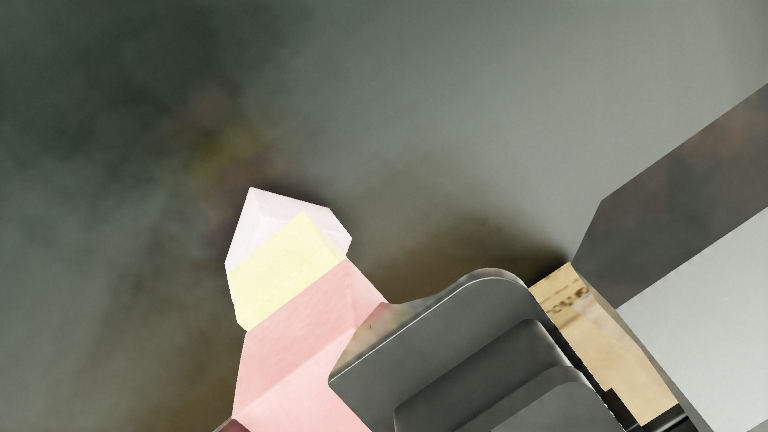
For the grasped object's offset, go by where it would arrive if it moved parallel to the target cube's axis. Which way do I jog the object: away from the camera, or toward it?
away

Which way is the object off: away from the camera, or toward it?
toward

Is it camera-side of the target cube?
Yes.

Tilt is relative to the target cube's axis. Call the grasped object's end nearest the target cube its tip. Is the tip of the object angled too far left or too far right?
Too far right

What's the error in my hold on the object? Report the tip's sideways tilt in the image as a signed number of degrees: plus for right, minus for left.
11°

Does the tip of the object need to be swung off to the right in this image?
No.

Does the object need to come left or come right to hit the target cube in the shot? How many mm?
Left, 3 mm

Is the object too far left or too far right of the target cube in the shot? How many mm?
Right, 3 mm
